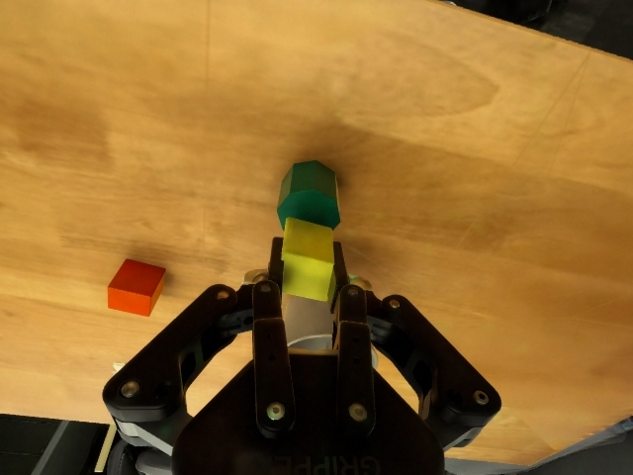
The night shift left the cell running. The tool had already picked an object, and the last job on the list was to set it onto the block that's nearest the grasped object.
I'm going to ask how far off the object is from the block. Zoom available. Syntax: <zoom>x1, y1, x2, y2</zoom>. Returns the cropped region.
<zoom>210, 140, 390, 320</zoom>
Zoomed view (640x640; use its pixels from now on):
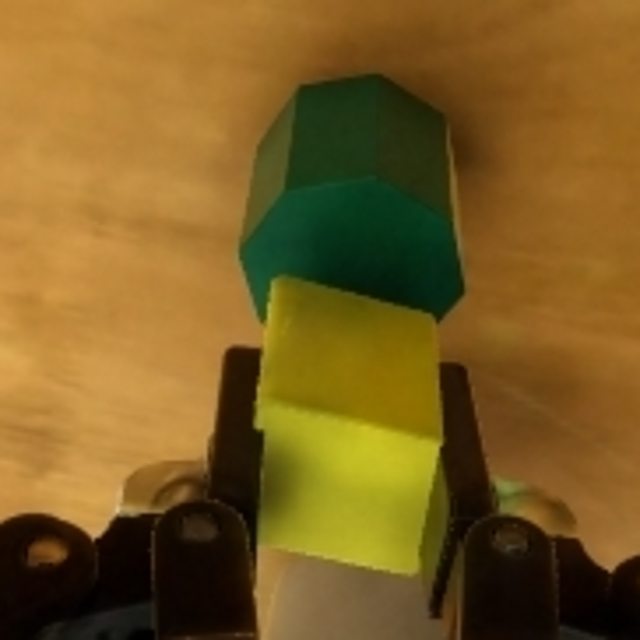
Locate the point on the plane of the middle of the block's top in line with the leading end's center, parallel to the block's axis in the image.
[348, 328]
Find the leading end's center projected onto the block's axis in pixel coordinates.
[351, 306]
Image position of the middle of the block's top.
[352, 275]
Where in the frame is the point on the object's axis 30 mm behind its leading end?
[345, 476]
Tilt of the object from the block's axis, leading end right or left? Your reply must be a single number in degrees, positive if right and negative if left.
-1
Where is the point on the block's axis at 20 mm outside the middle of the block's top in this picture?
[349, 348]
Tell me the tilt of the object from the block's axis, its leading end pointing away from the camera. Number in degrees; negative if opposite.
4
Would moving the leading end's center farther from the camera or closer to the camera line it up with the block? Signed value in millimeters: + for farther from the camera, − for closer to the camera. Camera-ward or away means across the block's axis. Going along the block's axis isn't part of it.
-12
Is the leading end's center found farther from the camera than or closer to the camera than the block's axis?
farther
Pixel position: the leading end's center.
[347, 360]
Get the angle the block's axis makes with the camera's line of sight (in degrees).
36°
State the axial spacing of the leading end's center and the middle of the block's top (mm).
9 mm
